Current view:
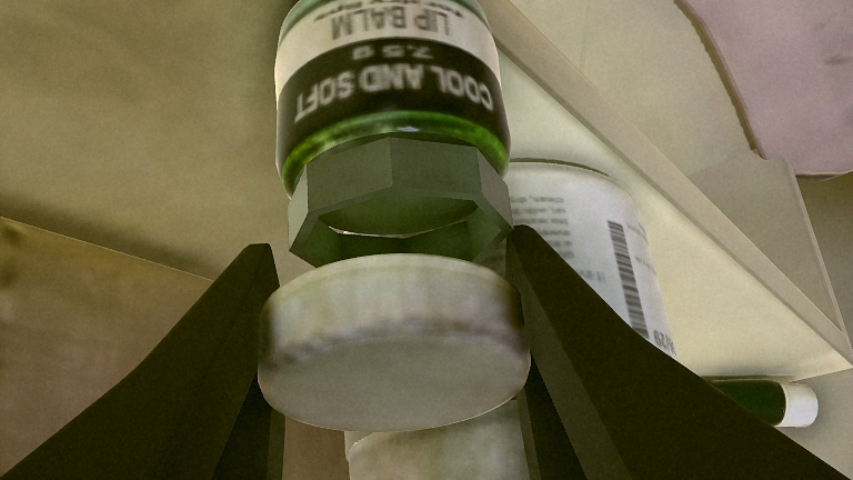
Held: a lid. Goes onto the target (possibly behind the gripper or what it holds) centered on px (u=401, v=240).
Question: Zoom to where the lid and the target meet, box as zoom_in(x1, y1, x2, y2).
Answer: zoom_in(140, 0, 620, 480)
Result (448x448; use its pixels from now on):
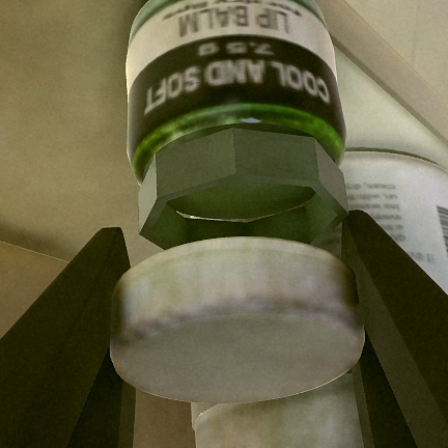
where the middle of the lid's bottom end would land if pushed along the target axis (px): (231, 242)
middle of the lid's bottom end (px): (235, 298)
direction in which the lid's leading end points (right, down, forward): [-0.07, -0.85, 0.53]
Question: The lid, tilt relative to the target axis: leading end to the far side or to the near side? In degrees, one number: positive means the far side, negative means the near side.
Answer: 7
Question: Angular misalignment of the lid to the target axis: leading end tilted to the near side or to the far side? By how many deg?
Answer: far side, 7 degrees
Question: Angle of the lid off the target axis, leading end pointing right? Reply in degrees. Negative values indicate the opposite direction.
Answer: 1
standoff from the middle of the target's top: 8.1 mm
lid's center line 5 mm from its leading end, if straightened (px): (238, 334)
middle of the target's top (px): (243, 224)
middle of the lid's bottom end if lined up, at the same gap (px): (248, 282)
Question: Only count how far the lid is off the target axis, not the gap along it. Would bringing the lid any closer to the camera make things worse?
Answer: No
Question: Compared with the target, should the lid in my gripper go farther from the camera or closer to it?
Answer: It should go closer to the camera.
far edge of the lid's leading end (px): (240, 347)
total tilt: 7 degrees
